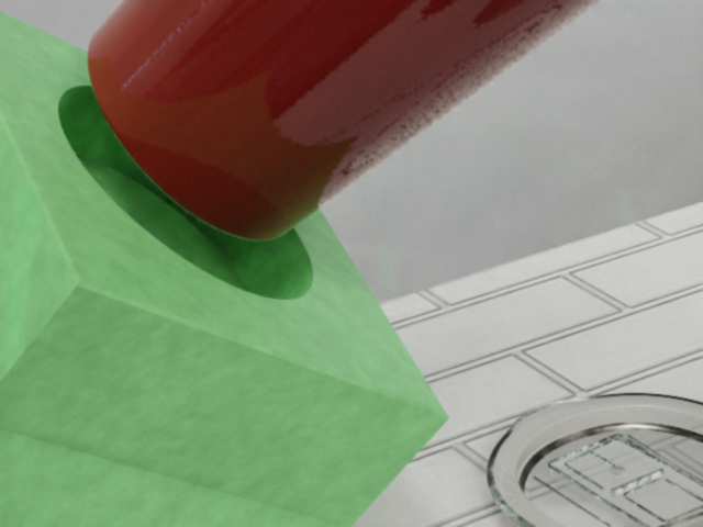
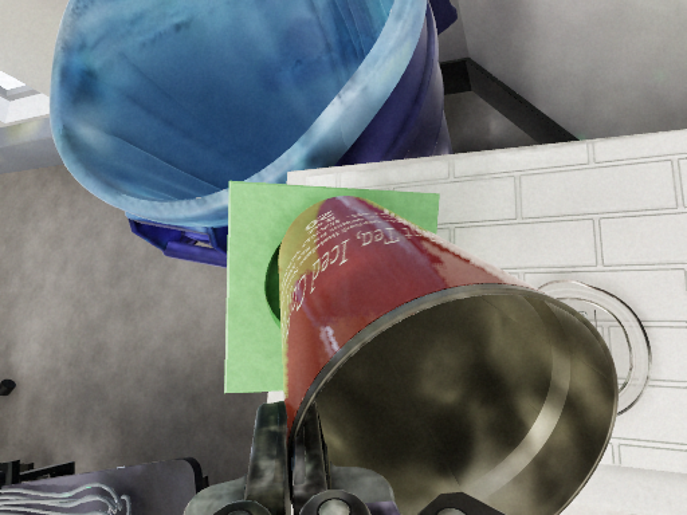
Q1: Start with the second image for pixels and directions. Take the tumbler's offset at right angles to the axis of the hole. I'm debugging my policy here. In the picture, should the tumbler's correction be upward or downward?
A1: Downward

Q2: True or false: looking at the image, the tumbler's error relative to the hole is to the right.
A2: True

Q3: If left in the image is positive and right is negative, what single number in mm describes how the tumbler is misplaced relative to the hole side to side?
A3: -3 mm

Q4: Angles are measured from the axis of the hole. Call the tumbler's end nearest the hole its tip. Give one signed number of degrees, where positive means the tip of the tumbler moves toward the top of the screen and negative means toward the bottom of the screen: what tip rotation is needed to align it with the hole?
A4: -11
